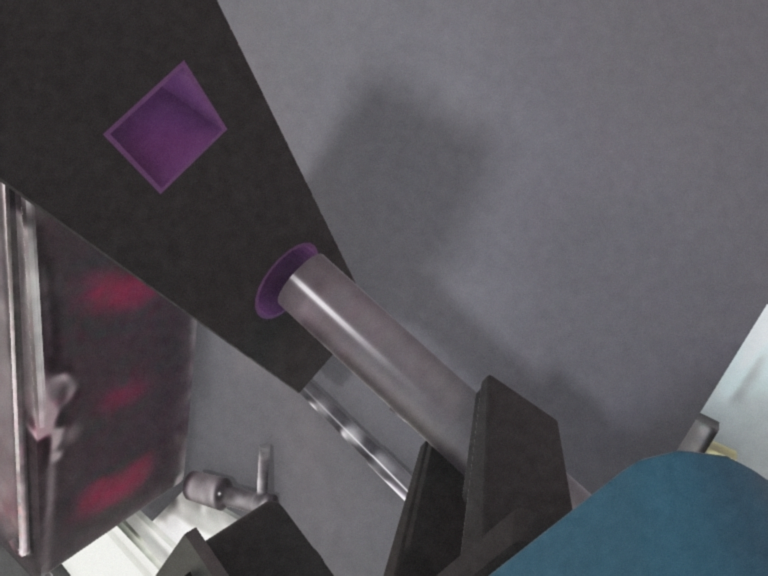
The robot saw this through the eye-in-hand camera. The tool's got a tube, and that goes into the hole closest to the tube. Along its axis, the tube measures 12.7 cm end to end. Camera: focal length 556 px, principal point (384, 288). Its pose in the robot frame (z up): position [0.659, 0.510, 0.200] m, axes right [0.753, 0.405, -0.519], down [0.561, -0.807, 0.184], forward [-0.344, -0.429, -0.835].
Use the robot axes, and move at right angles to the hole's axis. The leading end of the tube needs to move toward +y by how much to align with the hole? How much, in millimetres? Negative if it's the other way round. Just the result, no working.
-4

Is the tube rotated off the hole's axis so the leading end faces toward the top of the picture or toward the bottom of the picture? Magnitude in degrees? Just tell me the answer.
4° up

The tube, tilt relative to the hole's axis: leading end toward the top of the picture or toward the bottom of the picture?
Up

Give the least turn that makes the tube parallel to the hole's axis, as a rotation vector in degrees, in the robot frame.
[0, -7, 9]

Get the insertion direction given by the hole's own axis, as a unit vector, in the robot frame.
[-1.00, 0.00, 0.00]

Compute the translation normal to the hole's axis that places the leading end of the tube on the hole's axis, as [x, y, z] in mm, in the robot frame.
[0.0, -4.0, -0.5]

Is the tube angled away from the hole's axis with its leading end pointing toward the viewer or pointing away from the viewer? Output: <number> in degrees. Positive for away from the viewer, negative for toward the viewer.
-11

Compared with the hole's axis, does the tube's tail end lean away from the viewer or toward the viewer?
Away

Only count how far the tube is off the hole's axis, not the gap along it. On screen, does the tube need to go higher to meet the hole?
No

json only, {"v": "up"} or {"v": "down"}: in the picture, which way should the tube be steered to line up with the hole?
{"v": "down"}

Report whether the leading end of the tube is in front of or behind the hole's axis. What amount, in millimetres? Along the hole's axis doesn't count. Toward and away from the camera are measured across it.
3 mm in front

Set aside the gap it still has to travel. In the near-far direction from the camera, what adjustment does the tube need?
Move it farther from the camera.

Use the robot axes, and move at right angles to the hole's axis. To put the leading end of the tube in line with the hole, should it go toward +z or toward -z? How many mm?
1 mm -z
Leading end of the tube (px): (297, 276)
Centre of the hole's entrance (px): (288, 281)
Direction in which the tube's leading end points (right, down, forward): [-0.74, -0.65, 0.16]
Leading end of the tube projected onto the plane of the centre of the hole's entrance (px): (291, 271)
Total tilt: 12°
